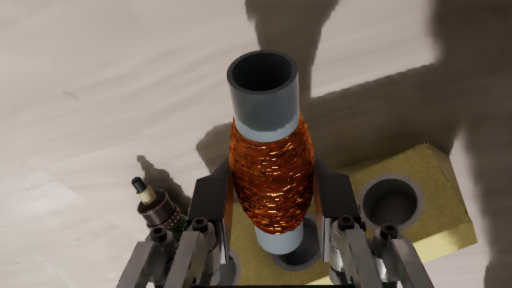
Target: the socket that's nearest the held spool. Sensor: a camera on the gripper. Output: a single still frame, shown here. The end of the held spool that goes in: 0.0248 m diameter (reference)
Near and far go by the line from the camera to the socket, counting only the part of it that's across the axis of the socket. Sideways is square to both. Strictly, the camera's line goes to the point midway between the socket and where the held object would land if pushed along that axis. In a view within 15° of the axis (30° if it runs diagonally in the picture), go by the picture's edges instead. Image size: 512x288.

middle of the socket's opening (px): (297, 240)
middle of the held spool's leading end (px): (279, 233)
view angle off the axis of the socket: 32°
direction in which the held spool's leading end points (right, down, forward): [0.09, 0.67, 0.74]
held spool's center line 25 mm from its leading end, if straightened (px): (258, 213)
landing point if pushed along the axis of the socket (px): (285, 238)
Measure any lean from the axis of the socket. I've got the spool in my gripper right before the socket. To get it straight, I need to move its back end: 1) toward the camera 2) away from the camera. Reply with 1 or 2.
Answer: 2
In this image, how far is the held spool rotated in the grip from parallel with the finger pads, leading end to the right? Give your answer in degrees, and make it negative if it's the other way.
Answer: 2
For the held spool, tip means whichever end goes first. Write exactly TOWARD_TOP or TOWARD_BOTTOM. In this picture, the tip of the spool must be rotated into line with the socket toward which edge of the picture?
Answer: TOWARD_TOP
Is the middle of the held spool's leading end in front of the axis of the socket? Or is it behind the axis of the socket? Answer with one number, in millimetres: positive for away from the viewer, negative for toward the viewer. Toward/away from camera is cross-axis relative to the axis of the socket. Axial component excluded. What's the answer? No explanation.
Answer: 6.5
